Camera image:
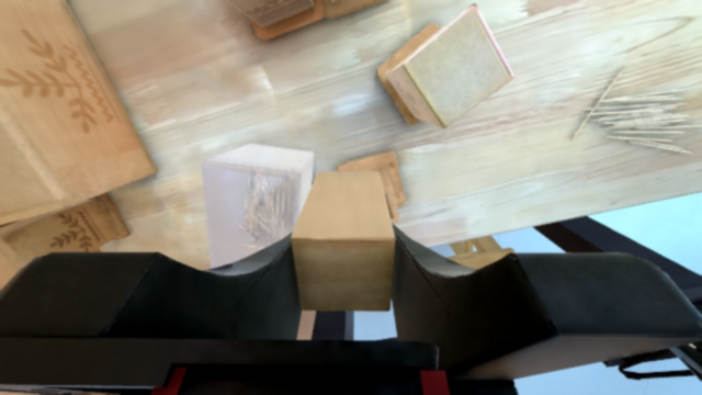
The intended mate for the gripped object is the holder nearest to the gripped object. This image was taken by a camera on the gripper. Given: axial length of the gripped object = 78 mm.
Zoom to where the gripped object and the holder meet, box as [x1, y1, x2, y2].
[230, 110, 420, 300]
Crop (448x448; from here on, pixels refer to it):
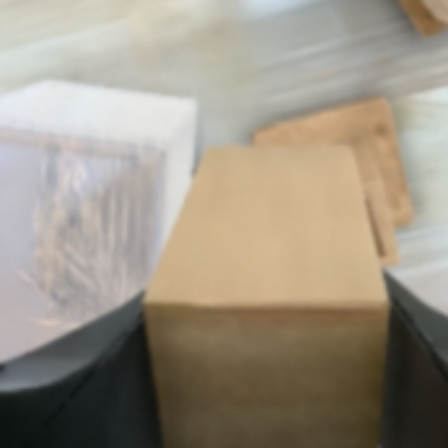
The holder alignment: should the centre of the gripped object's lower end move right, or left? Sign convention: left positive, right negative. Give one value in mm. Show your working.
Leading end at (280, 211), holder at (343, 235)
Gap along the axis ≈ 7.7 mm
Pushed straight on, it lands at (280, 202)
Its miss has a component of 61.0 px left
Scale that way ≈ 3.15 px/mm
Offset = 61.0 / 3.15 = 19.4 mm
=> -19.4
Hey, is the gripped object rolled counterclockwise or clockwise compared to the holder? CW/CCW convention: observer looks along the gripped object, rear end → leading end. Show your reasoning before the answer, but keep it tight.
Across its leading end, its midline runs from (210, 212) to (350, 211)
Matched to the holder, that would run from (213, 228) to (348, 194)
So it's rolled about 15° clockwise
=> Clockwise
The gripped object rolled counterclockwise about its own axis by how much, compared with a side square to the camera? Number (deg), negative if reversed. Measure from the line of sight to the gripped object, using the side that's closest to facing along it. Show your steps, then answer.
Across its leading end, its midline runs from (210, 212) to (350, 211)
Square to the camera, that would run from (210, 207) to (349, 215)
So it's rolled about 4° counterclockwise
=> +4
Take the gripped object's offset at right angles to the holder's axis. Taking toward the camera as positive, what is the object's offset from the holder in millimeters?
12.7 mm
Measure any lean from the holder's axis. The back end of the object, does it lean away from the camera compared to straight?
Yes
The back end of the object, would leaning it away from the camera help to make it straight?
No
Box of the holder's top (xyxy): [283, 178, 402, 287]
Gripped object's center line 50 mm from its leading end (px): (274, 308)
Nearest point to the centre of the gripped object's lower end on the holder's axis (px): (345, 245)
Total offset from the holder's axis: 23.2 mm
